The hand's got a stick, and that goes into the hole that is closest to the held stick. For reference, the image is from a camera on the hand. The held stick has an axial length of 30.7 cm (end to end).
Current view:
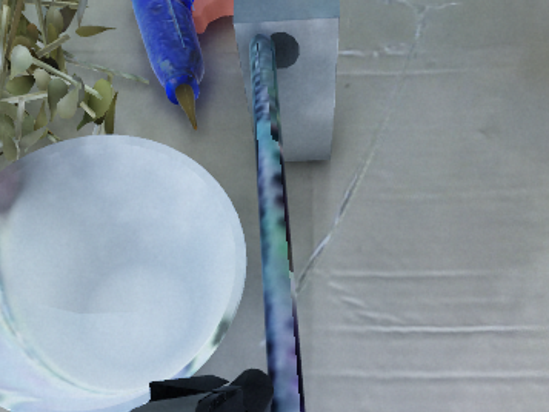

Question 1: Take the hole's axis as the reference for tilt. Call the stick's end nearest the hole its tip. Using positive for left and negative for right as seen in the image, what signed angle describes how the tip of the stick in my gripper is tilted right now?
4°

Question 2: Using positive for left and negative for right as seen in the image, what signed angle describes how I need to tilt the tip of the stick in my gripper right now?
-4°

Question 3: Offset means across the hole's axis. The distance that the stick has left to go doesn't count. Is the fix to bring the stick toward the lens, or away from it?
Away from the lens, 2 mm.

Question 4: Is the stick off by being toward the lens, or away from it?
Toward the lens, 2 mm.

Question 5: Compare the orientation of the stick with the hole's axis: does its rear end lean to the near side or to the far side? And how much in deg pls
3 deg to the near side

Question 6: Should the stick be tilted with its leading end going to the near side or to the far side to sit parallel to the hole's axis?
Near side

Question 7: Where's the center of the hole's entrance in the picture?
[280, 51]

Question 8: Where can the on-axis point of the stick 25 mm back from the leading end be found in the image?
[265, 95]

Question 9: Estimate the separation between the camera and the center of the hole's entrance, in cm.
21.1 cm

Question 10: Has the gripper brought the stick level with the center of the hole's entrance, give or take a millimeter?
Yes

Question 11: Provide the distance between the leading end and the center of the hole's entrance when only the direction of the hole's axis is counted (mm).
1

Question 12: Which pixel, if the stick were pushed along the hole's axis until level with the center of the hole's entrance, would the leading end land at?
[262, 45]

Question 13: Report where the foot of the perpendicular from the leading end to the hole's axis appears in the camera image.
[280, 52]

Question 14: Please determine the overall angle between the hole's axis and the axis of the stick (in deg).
4
